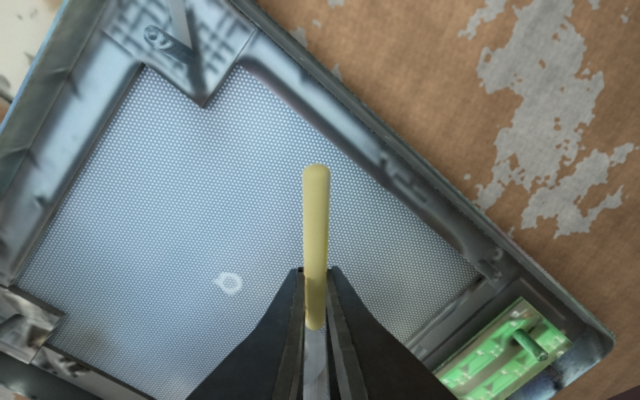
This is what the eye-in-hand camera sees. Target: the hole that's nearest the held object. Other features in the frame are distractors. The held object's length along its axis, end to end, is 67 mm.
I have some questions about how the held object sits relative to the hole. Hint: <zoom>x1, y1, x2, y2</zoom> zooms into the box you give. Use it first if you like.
<zoom>260, 260, 400, 400</zoom>
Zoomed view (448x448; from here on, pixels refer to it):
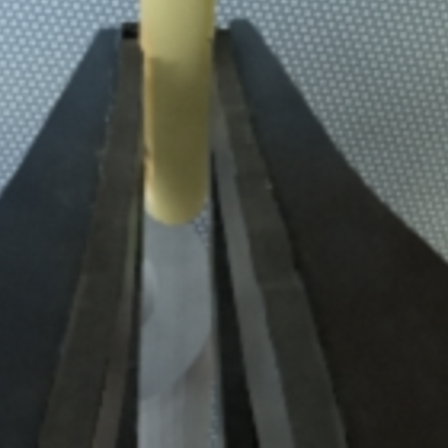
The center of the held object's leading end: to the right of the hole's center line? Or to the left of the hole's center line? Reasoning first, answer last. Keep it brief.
Leading end at (174, 205), hole at (111, 290)
Gap along the axis ≈ 19.5 mm
Pushed straight in, it lands at (173, 295)
Its miss has a component of 61.2 px right
Scale that way ≈ 7.32 px/mm
Offset = 61.2 / 7.32 = 8.4 mm
=> Right
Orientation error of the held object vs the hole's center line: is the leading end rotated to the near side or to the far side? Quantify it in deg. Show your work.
Leading end at (174, 205)
30 mm back along its center line: (177, 25)
If it were straight, that would be at (177, 28)
The difference has a component of 2.6 px to the far side
At about 6.77 px/mm, that's 2.6 / 6.77 = 0.4 mm
Its tail end leans asin(0.4 / 30) = 1° that way, so its leading end points to the near side
=> Near side, 1 deg
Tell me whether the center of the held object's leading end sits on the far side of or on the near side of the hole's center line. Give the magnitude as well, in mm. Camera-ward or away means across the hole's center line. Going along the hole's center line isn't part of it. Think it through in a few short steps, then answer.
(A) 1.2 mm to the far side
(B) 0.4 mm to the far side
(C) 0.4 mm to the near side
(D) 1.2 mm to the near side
Leading end at (174, 205), hole at (111, 290)
Gap along the axis ≈ 19.5 mm
Pushed straight in, it lands at (173, 295)
Its miss has a component of 9.0 px to the near side
Scale that way ≈ 7.36 px/mm
Offset = 9.0 / 7.36 = 1.2 mm
=> D
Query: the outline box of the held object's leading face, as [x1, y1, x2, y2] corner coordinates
[145, 180, 203, 232]
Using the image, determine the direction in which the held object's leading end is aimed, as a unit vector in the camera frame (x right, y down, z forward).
[-0.02, 0.88, 0.48]
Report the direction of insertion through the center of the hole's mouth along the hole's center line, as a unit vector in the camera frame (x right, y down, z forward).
[-0.02, 0.87, 0.49]
